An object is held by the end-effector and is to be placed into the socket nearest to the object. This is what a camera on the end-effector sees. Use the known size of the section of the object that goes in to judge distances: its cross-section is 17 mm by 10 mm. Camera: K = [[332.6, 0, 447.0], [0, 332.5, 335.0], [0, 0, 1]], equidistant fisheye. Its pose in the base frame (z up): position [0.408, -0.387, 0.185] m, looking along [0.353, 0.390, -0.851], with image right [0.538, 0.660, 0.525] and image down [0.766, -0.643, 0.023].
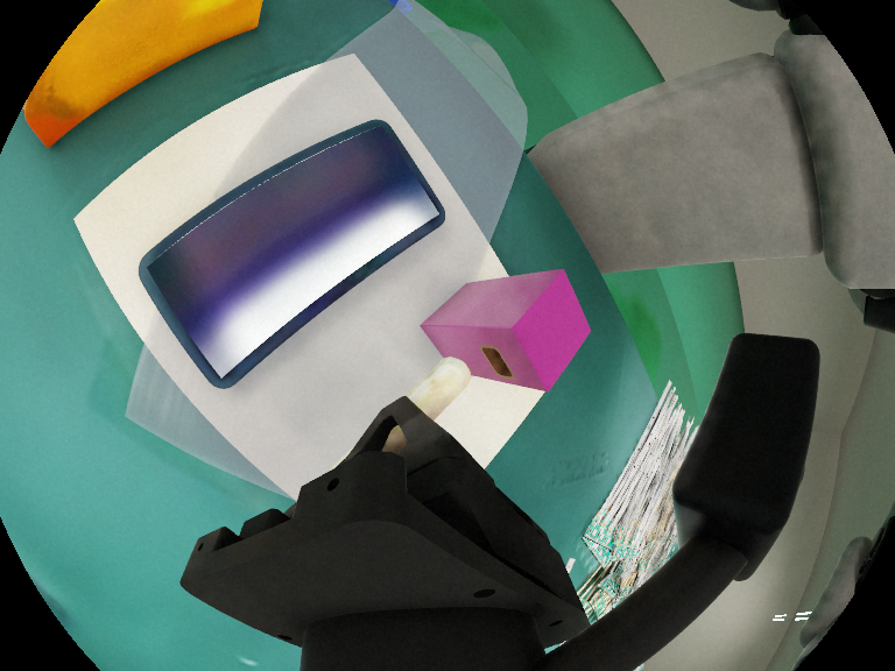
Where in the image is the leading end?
[463, 364]
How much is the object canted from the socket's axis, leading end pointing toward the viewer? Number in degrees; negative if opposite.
4
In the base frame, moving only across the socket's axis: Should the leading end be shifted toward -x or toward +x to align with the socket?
+x
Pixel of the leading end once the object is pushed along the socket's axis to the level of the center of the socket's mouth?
[480, 346]
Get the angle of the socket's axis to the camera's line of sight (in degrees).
65°
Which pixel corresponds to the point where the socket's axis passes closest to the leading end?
[480, 380]
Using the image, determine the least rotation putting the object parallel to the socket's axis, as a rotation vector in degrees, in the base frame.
[-4, 0, -1]
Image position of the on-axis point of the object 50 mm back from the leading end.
[388, 438]
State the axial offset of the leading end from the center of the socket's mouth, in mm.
13.0 mm
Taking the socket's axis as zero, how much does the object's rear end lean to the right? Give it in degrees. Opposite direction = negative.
-1
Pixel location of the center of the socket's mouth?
[497, 362]
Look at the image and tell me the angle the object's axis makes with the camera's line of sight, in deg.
73°
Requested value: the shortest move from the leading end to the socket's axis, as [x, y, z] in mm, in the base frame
[10.0, 0.0, 5.7]
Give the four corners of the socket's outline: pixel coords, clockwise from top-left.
[480, 347], [496, 348], [514, 377], [497, 374]
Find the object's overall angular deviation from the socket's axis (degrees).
4°
